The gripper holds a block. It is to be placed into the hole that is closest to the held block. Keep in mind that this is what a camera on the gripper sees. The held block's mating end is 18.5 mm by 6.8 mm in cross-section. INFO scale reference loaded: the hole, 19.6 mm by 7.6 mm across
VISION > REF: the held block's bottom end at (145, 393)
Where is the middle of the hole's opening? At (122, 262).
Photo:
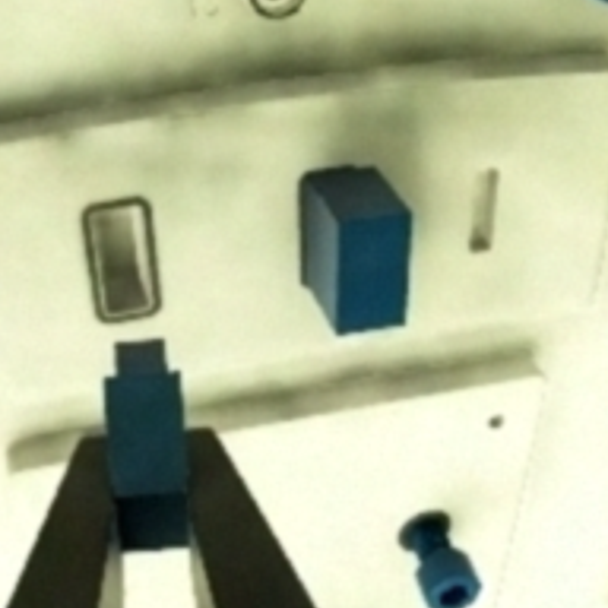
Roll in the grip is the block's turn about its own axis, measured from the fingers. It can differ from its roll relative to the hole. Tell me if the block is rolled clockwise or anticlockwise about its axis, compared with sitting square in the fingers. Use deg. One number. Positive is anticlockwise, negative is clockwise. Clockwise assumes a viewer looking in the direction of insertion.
1

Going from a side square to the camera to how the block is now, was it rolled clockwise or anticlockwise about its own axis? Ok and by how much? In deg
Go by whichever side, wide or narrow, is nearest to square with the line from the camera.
anticlockwise, 2°

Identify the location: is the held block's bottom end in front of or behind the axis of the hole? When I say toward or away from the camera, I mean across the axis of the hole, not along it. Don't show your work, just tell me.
behind

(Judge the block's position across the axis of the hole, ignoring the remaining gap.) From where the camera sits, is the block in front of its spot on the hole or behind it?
behind

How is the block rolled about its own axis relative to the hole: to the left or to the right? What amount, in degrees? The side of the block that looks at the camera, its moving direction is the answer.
0°

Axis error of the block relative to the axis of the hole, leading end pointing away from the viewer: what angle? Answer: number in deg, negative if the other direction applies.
2

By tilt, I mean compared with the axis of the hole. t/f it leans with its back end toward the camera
true

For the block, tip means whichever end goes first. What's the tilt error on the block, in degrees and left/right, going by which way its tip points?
8° right

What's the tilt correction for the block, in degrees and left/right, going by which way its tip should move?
8° left

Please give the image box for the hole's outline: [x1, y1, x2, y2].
[92, 206, 151, 315]

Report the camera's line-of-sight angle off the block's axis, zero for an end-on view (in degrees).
37°

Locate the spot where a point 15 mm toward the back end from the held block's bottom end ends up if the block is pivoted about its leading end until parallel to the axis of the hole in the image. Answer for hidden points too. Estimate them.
(166, 464)

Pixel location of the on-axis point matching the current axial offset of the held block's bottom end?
(160, 377)

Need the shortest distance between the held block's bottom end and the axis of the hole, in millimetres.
3.3 mm
